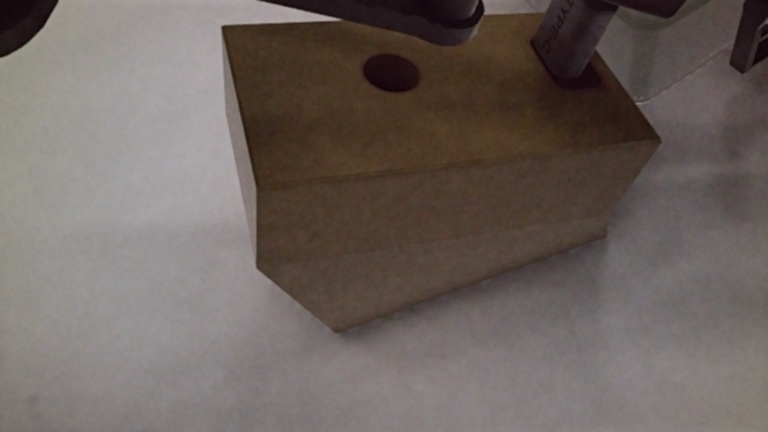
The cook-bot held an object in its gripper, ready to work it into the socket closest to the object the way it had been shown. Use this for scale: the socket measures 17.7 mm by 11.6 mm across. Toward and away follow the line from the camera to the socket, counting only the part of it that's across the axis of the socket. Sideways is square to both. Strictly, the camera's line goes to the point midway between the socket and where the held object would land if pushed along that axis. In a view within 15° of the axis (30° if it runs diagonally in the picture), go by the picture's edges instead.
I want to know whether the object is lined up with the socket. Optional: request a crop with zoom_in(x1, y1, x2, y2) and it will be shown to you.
zoom_in(480, 0, 640, 160)
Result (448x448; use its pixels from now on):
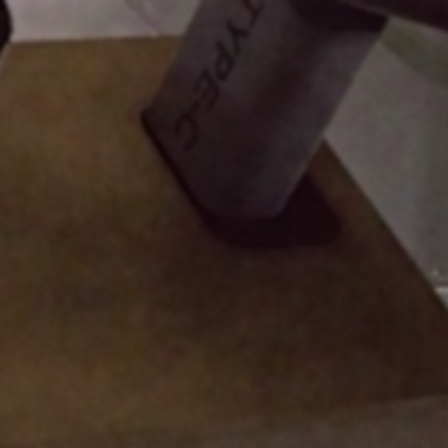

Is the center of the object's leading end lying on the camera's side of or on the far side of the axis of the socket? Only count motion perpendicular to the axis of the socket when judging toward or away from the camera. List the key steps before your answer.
Leading end at (211, 160), socket at (238, 171)
Gap along the axis ≈ 1.6 mm
Pushed straight in, it lands at (204, 176)
Its miss has a component of 17.5 px towards the camera
Scale that way ≈ 7.52 px/mm
Offset = 17.5 / 7.52 = 2.3 mm
Final answer: camera's side

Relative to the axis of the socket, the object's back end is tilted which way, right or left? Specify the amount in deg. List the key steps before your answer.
Leading end at (211, 160)
10 mm back along its center line: (270, 48)
If it were straight, that would be at (263, 48)
The difference has a component of 6.5 px right
At about 14.06 px/mm, that's 6.5 / 14.06 = 0.5 mm
Its back end leans asin(0.5 / 10) = 3° that way, so its leading end points left
Final answer: right, 3°

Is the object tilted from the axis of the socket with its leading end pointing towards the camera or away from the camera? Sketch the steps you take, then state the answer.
Leading end at (211, 160)
10 mm back along its center line: (270, 48)
If it were straight, that would be at (263, 48)
The difference has a component of 3.3 px away from the camera
At about 7.44 px/mm, that's 3.3 / 7.44 = 0.4 mm
Its back end leans asin(0.4 / 10) = 2° that way, so its leading end points towards the camera
Final answer: towards
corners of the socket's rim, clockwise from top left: (126, 104), (253, 97), (355, 243), (222, 253)
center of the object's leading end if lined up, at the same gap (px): (246, 155)
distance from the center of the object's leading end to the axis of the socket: 3.2 mm
